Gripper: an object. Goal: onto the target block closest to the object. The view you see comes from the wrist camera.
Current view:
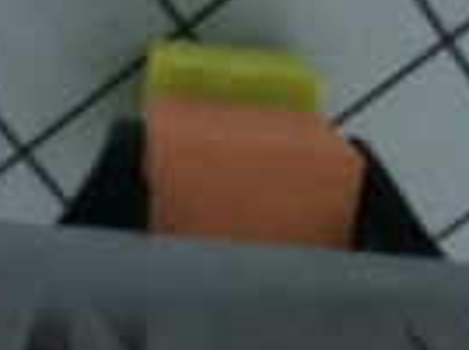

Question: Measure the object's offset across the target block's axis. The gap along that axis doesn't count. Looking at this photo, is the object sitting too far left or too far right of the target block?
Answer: It's sitting too far left.
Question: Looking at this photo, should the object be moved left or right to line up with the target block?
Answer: It should be moved right.
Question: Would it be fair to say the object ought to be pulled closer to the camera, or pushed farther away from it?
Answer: pulled
